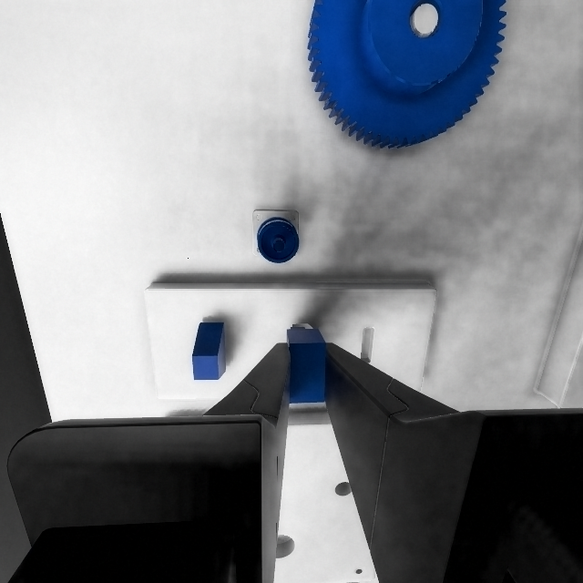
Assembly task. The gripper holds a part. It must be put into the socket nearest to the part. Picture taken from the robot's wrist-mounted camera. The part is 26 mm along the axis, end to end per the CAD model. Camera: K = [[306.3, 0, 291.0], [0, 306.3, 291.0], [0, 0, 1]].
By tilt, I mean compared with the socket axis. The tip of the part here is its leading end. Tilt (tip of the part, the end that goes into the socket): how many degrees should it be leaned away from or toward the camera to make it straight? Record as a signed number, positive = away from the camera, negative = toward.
-7.5°
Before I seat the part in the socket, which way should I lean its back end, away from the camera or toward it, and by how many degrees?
Away from the camera, by 7.5 degrees.
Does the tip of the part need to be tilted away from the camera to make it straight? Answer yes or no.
no
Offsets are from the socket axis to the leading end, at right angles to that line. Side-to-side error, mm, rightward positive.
-1.9 mm
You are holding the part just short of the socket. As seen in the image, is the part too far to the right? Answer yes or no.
No
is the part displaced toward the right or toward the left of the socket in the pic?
toward the left
